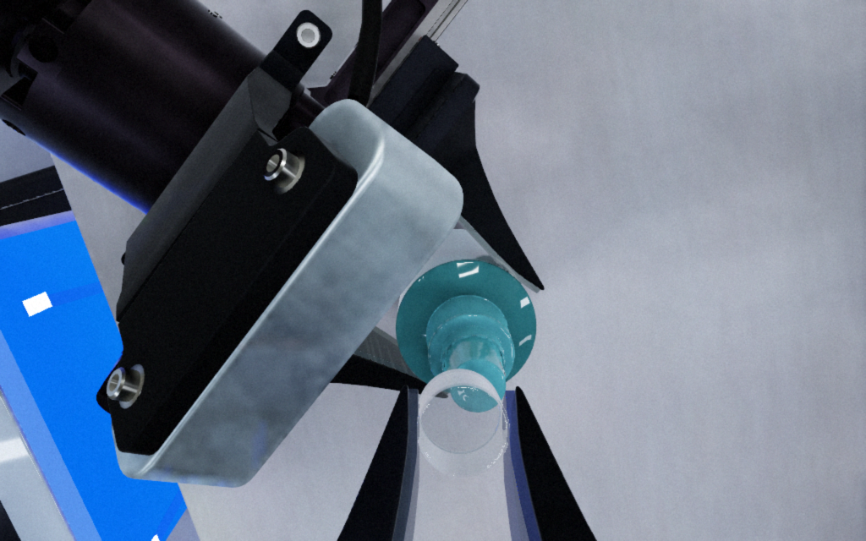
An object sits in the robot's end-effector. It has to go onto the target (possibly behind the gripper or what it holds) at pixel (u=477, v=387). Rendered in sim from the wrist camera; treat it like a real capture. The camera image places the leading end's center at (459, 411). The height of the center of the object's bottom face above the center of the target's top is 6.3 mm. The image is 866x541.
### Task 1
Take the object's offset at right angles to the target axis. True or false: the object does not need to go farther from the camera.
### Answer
True
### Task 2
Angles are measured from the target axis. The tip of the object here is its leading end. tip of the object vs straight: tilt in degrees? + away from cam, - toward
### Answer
+17°
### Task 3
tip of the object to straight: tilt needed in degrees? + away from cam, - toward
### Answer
-17°
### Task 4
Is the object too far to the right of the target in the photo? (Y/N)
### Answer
N
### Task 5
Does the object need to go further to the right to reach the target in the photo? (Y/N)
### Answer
Y
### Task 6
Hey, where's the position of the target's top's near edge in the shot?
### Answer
(474, 360)
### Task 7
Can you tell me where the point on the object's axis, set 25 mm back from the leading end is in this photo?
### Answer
(463, 431)
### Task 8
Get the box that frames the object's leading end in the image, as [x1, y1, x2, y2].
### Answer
[417, 368, 501, 453]
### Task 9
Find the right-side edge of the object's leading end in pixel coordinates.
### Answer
(501, 405)
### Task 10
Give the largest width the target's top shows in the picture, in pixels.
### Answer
57 px
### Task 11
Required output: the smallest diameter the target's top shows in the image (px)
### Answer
53 px
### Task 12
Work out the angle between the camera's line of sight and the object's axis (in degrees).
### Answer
9°
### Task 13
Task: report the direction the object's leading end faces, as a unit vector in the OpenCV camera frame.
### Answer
[0.01, 0.06, 1.00]
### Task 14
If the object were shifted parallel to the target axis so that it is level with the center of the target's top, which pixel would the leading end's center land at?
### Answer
(458, 400)
